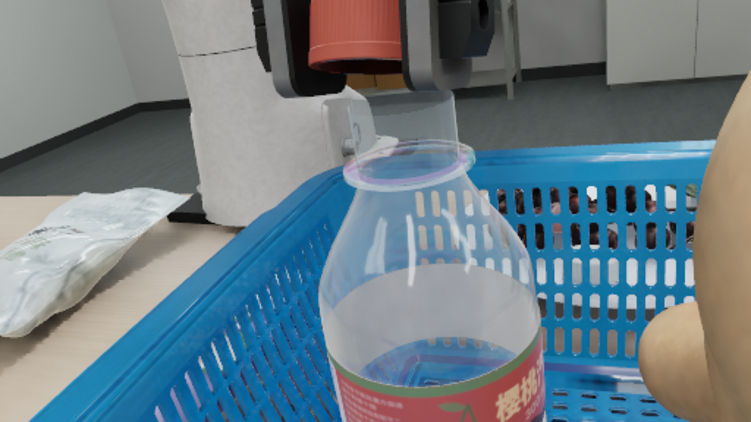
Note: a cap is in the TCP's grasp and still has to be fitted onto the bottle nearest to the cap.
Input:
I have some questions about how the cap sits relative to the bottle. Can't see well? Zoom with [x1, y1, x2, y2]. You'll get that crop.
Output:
[270, 0, 560, 290]
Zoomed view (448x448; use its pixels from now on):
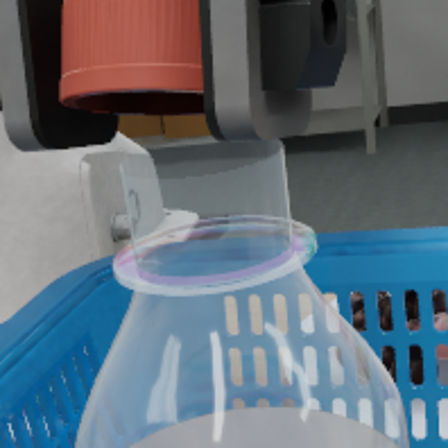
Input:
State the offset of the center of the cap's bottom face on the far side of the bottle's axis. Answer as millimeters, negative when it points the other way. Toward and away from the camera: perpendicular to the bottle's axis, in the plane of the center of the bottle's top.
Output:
2.9
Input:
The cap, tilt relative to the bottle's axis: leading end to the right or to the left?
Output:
left
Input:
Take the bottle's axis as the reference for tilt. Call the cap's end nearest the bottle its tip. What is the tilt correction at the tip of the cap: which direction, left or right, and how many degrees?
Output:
Right, 9°
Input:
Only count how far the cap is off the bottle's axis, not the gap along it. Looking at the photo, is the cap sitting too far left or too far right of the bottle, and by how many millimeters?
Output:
Too far left, 5.3 mm
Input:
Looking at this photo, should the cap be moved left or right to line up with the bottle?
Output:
It should be moved right.
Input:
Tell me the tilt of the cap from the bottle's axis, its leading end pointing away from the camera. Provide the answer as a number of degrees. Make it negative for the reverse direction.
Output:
-18
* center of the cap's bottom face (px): [157, 103]
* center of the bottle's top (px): [213, 247]
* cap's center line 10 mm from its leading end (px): [157, 35]
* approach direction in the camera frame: [0.15, 0.91, 0.39]
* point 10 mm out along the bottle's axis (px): [204, 185]
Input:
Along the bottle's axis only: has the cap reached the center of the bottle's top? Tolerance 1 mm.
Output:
no
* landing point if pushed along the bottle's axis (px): [179, 246]
